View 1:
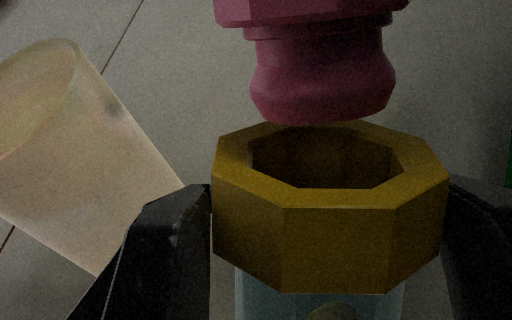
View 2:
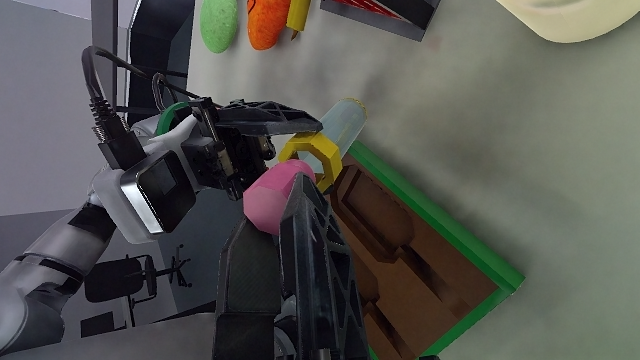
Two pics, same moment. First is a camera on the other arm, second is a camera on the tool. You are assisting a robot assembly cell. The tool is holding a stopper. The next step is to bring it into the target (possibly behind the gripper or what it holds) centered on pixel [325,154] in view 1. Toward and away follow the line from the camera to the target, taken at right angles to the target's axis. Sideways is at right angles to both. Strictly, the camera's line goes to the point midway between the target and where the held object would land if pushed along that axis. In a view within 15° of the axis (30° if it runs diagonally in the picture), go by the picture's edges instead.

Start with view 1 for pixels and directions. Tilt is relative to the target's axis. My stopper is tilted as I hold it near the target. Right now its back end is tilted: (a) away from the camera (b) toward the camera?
a

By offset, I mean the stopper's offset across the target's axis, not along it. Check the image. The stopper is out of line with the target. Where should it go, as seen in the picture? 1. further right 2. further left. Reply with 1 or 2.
1

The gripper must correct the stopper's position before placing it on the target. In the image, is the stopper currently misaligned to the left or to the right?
To the left

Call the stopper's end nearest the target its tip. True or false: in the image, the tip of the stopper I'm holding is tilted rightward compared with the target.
True

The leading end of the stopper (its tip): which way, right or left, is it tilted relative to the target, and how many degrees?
Right, 8°

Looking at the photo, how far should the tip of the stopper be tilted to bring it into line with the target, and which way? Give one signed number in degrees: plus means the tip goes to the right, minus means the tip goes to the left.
-8°
